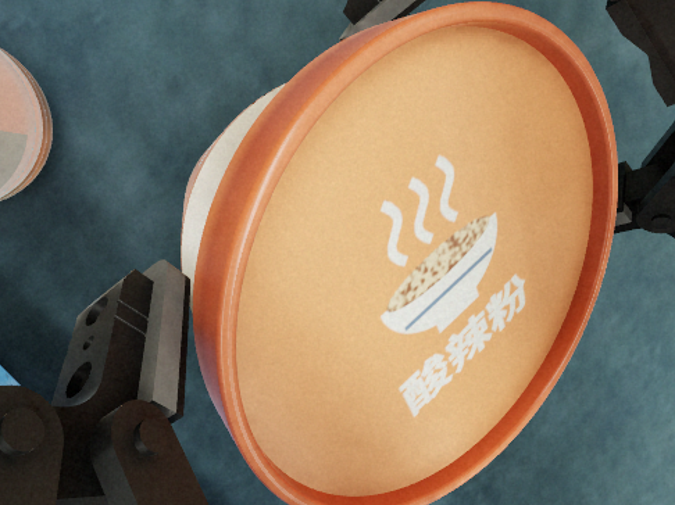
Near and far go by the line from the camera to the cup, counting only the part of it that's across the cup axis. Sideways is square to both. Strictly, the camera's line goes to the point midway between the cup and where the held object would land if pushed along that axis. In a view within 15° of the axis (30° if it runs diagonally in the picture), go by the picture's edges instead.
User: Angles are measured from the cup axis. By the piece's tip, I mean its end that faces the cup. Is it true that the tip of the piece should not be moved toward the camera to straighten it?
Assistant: Yes
